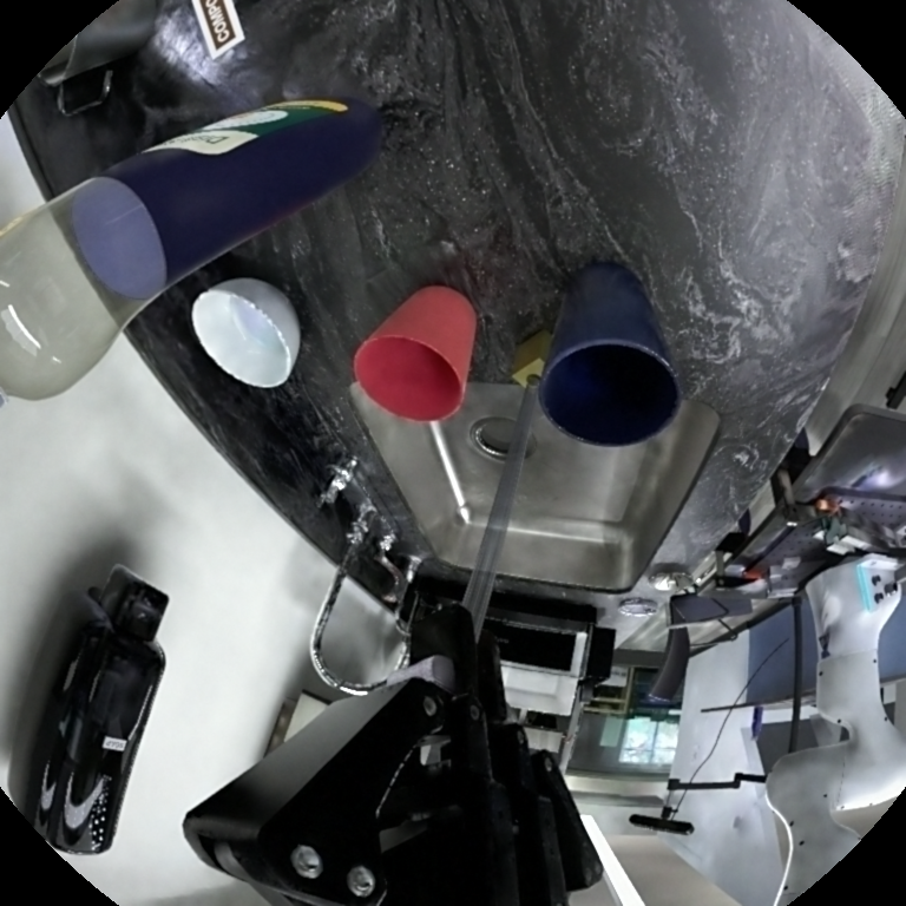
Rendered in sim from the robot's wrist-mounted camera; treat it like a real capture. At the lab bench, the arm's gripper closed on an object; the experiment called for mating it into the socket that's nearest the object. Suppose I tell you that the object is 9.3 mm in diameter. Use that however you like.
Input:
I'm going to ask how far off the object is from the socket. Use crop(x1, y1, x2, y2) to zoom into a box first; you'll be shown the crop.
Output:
crop(470, 330, 590, 450)
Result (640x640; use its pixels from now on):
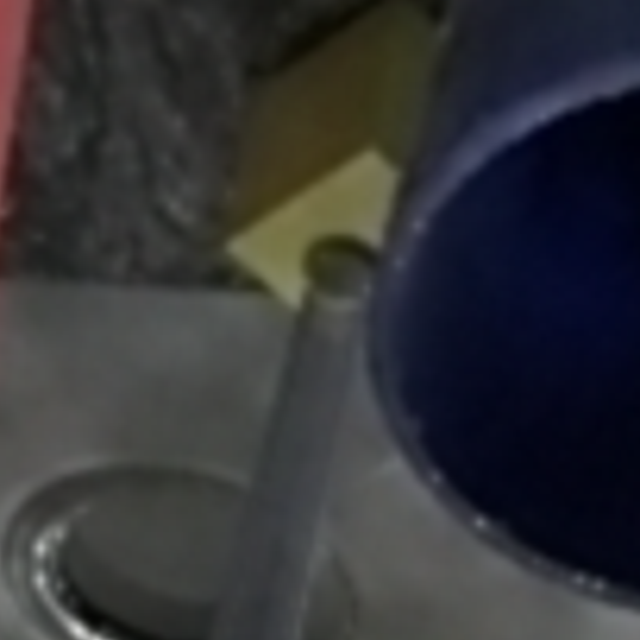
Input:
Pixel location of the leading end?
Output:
(339, 282)
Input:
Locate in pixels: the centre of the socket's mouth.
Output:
(343, 267)
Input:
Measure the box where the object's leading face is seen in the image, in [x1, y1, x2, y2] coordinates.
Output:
[307, 252, 372, 312]
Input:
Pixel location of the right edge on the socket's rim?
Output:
(385, 276)
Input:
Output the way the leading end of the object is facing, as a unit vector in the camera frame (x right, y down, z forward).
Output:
[0.27, -0.58, 0.77]
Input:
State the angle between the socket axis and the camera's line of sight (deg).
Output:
42°
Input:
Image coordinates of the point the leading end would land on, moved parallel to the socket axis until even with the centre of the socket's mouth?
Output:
(341, 275)
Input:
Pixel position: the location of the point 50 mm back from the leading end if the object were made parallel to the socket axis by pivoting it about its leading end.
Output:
(286, 549)
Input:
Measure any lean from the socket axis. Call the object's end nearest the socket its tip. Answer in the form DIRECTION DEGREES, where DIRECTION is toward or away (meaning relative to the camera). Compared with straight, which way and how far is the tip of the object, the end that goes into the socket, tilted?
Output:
away 17
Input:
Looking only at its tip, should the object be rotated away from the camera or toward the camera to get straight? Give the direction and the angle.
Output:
Toward the camera, 17°
